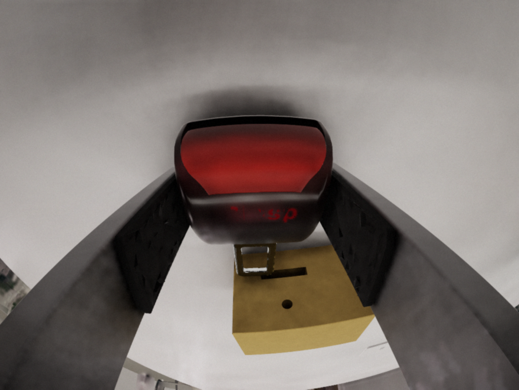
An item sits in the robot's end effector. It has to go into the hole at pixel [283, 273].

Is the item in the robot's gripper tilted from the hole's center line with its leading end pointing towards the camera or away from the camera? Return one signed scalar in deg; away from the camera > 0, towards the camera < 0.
4
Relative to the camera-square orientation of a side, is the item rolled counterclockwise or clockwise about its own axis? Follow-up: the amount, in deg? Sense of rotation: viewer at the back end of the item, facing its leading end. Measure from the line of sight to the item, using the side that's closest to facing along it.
Counterclockwise, 1 degree
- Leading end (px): (255, 274)
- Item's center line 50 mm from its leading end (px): (254, 212)
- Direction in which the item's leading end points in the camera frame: [-0.01, 0.75, 0.66]
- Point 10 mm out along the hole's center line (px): (283, 263)
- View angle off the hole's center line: 33 degrees
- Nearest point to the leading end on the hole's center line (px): (283, 271)
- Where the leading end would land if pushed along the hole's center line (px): (255, 275)
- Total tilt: 7 degrees
